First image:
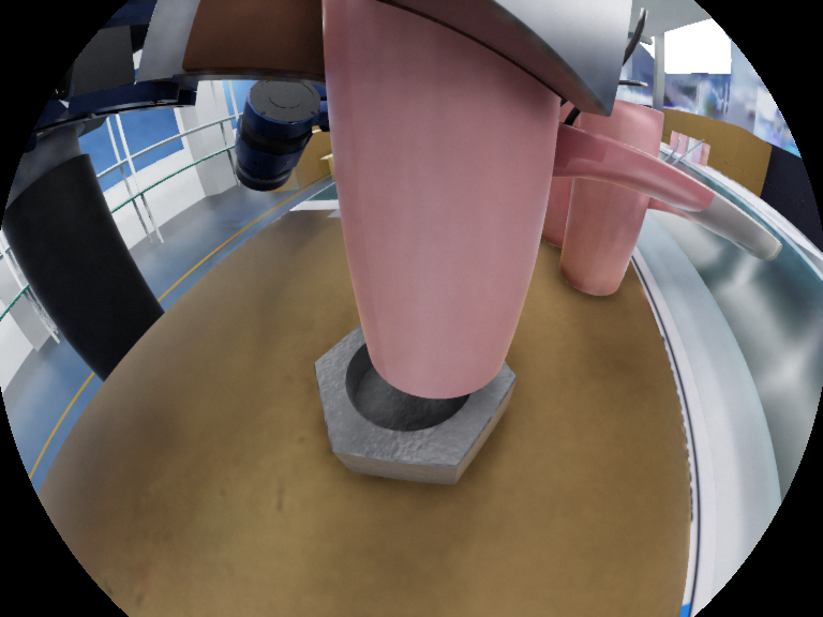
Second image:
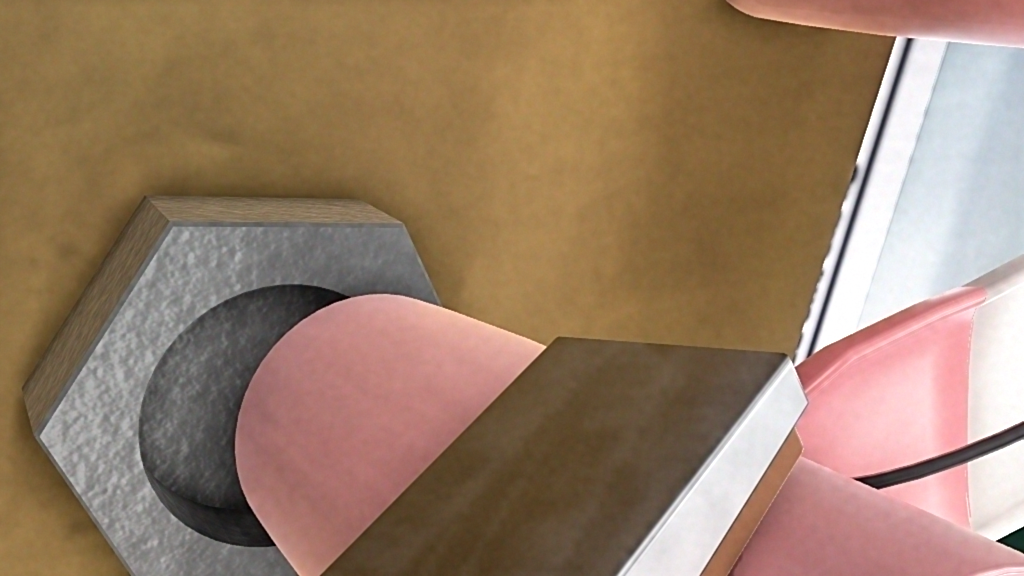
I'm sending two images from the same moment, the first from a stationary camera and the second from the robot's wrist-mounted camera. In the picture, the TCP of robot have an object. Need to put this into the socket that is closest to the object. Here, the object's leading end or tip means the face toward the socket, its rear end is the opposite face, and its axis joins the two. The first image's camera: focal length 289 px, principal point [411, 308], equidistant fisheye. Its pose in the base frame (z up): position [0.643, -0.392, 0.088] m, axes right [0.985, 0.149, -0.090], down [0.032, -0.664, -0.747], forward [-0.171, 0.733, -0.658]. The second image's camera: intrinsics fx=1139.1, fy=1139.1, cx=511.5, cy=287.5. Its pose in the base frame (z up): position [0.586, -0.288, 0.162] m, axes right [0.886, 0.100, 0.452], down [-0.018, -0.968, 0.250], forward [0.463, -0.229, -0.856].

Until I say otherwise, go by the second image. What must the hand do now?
Swing the object's rear end 4 degrees to the left and 3 degrees toward the bottom of the picture, pivoting on its leading end. Shift the object 8.4 mm to the left and 1.2 mm toward the bottom of the picture. Then guide it straight in.
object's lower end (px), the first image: [437, 343]
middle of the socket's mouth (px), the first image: [409, 371]
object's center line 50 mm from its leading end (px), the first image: [443, 137]
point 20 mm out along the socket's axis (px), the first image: [401, 322]
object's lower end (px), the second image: [367, 426]
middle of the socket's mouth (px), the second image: [282, 418]
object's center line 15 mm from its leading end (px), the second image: [417, 463]
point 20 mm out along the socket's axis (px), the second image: [329, 476]
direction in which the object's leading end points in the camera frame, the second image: [-0.51, -0.19, 0.84]
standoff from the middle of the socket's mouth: 10.4 mm
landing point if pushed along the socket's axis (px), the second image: [341, 400]
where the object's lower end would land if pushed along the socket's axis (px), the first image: [438, 367]
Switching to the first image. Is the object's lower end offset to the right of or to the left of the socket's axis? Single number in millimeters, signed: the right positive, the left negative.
8.5
